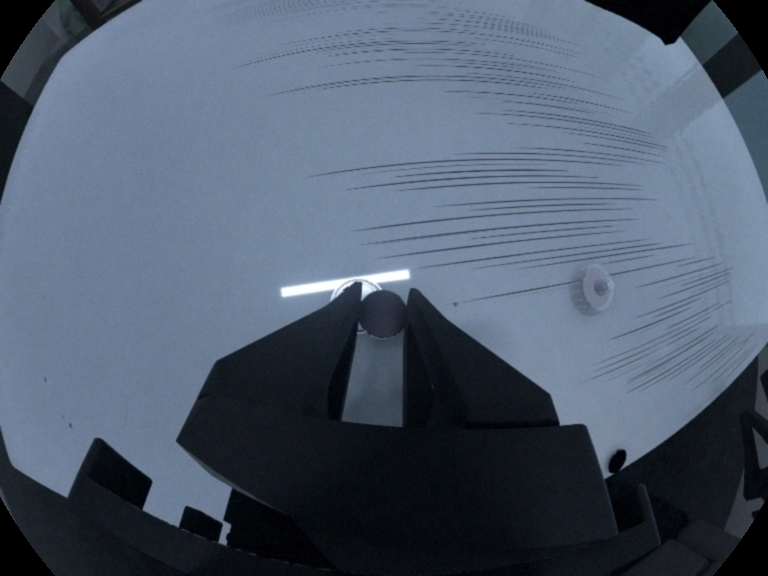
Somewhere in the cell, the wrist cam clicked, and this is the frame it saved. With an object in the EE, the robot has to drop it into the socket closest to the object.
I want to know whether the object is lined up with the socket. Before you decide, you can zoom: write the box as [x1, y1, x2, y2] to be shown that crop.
[280, 230, 460, 410]
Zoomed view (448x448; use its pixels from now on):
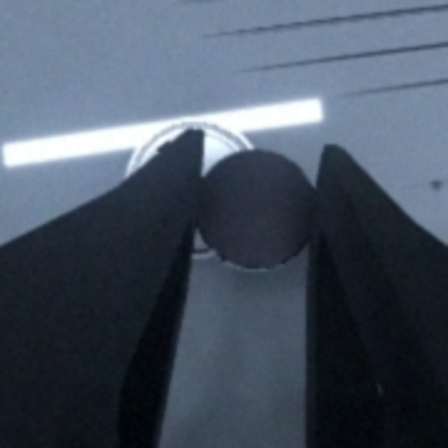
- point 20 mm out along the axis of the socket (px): (187, 177)

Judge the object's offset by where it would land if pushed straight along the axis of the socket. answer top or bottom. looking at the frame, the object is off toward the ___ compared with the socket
bottom

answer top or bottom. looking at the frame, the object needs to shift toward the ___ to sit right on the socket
top

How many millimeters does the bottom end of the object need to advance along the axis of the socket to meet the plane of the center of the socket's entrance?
Hard to tell from nearly end-on: about 12 to 28 mm. A side view would help.
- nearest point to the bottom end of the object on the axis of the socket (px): (185, 174)
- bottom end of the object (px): (255, 211)
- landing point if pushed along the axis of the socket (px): (251, 216)
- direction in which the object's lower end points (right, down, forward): [-0.06, 0.29, 0.96]
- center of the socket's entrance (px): (193, 185)

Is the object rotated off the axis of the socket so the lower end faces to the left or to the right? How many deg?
Hard to tell from this view: somewhere between 33° left and 4° right. I'd look again from closer, or from another side.

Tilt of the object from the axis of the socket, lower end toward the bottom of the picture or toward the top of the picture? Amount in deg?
Can't tell exactly from this view: somewhere between 19° up and 18° down. A closer look or another angle would help.
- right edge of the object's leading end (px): (315, 211)
